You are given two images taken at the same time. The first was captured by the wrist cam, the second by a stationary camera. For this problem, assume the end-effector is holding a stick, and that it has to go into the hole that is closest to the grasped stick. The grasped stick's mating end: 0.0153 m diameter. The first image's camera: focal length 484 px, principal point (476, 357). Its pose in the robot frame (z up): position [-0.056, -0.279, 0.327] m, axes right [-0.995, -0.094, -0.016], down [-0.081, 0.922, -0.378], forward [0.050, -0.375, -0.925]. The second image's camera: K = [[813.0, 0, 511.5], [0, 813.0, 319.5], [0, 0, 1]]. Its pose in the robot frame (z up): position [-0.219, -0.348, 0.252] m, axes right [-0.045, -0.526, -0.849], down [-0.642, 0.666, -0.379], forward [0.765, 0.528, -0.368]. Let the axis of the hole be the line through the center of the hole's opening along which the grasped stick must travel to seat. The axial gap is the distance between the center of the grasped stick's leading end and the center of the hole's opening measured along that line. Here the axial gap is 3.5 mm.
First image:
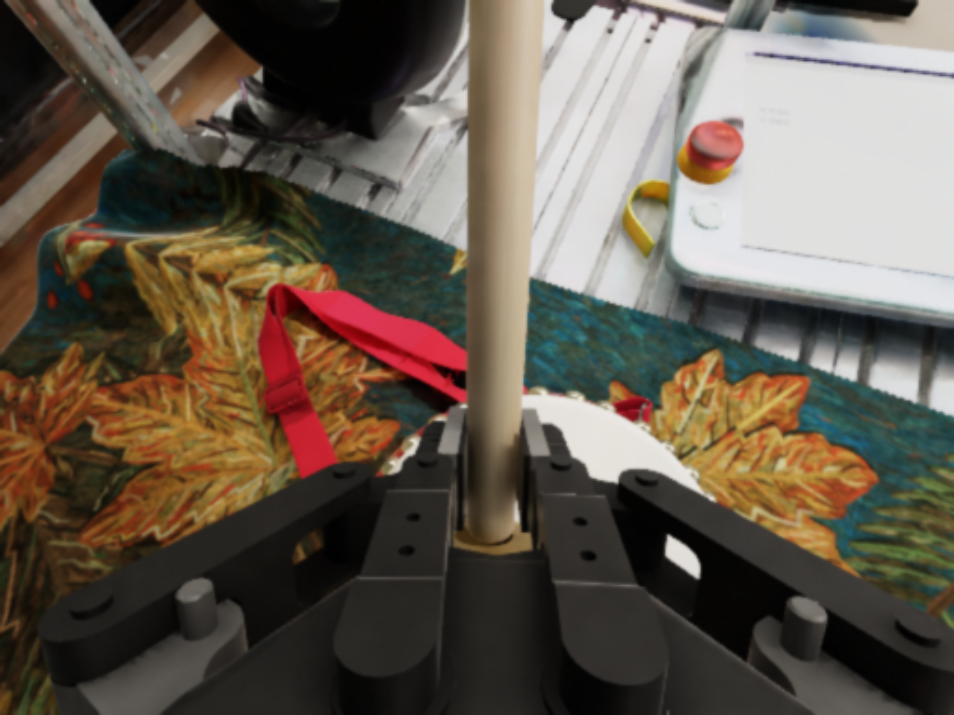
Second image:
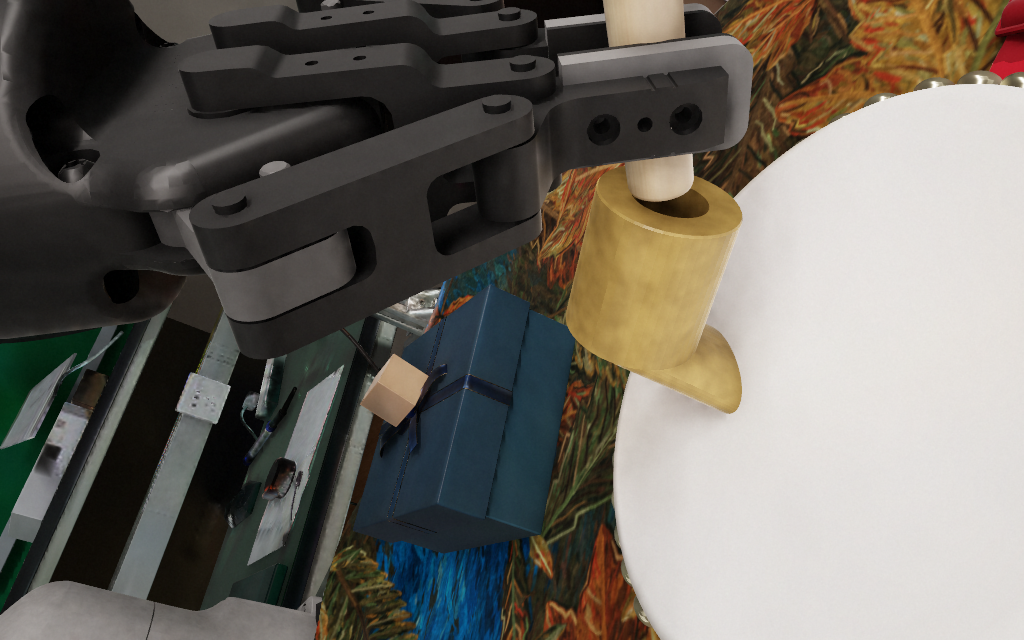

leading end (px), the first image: (490, 528)
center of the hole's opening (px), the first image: (483, 534)
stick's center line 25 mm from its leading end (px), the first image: (492, 460)
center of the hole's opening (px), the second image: (669, 198)
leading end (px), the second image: (660, 187)
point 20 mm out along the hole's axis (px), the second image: (693, 118)
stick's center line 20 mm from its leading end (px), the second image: (653, 106)
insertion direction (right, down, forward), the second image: [-0.15, 0.80, 0.58]
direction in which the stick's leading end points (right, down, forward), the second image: [0.19, 0.77, 0.60]
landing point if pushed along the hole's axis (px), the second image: (657, 200)
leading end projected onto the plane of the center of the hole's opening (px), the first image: (490, 539)
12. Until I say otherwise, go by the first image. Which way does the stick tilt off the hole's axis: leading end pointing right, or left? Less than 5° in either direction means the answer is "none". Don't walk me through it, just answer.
none
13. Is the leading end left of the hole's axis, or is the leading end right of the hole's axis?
right
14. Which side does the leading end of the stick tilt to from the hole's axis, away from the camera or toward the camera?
away
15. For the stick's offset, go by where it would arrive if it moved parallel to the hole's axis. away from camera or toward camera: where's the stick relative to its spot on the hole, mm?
toward camera, 4 mm
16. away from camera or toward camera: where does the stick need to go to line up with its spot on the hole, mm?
away from camera, 4 mm
